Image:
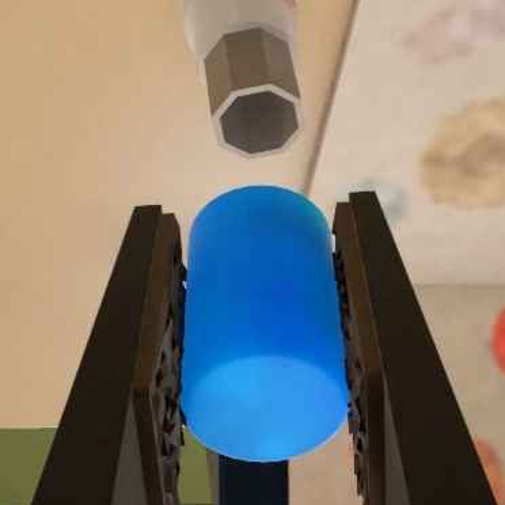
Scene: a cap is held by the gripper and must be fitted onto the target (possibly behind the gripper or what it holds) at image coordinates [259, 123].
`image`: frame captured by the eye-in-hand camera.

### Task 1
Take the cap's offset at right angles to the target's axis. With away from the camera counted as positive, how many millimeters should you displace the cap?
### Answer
3 mm
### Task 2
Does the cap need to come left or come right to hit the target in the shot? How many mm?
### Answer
Right, 4 mm
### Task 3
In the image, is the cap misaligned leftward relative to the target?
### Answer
Yes
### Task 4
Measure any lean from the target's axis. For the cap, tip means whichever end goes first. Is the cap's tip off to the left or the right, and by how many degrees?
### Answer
The right, 4°
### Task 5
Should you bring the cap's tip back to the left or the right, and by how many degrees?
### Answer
The left, 4°
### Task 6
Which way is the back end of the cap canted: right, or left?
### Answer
It's canted left.
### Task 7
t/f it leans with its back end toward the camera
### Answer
true
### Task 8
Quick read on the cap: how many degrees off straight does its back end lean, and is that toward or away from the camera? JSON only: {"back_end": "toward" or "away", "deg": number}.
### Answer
{"back_end": "toward", "deg": 6}
